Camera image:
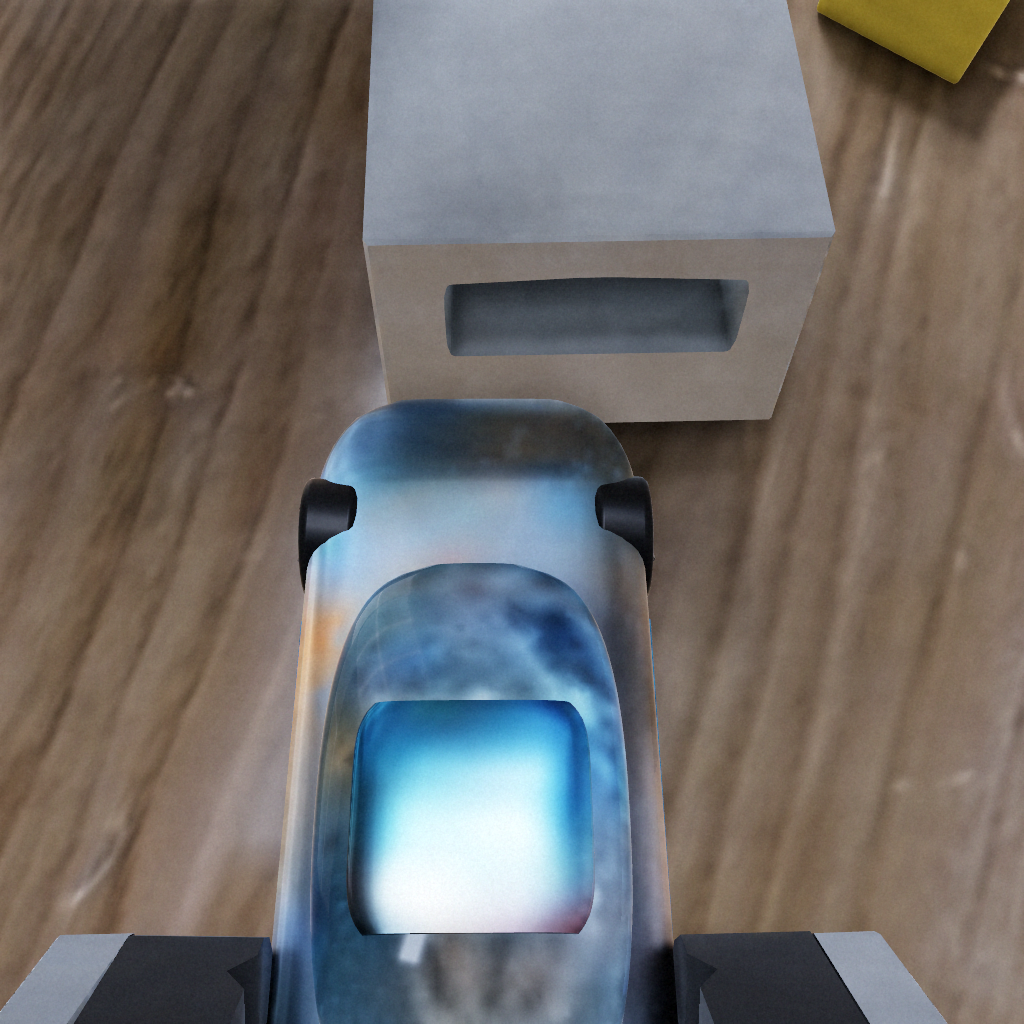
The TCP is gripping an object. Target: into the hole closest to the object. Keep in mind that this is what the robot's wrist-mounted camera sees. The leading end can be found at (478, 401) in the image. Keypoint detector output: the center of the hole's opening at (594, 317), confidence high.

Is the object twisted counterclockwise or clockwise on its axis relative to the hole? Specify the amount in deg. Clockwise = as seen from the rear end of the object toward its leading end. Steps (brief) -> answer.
Across its leading end, its midline runs from (375, 402) to (581, 401)
Matched to the hole, that would run from (375, 402) to (581, 401)
So it's rolled about 0°
Answer: 0 deg
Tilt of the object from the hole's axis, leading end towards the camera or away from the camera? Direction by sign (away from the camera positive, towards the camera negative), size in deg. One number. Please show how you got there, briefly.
Leading end at (478, 401)
50 mm back along its center line: (474, 924)
If it were straight, that would be at (486, 926)
The difference has a component of 2.8 px towards the camera
At about 2.56 px/mm, that's 2.8 / 2.56 = 1.1 mm
Its rear end leans asin(1.1 / 50) = 1° that way, so its leading end points away from the camera
Answer: 1
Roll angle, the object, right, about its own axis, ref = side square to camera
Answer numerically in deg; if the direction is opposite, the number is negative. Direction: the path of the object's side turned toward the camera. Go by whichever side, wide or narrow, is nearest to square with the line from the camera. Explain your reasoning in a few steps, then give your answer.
Across its leading end, its midline runs from (375, 402) to (581, 401)
Square to the camera, that would run from (374, 400) to (581, 402)
So it's rolled about 2° left
Answer: -2
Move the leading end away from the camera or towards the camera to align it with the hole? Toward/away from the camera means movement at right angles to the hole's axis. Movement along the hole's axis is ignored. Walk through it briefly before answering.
Leading end at (478, 401), hole at (594, 317)
Gap along the axis ≈ 15.6 mm
Pushed straight in, it lands at (476, 279)
Its miss has a component of 43.5 px towards the camera
Scale that way ≈ 5.97 px/mm
Offset = 43.5 / 5.97 = 7.3 mm
Answer: Away
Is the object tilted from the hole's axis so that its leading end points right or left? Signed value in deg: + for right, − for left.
1
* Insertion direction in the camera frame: [-0.03, -0.87, 0.49]
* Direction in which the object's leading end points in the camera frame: [-0.01, -0.86, 0.51]
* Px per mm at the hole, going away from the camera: 5.7
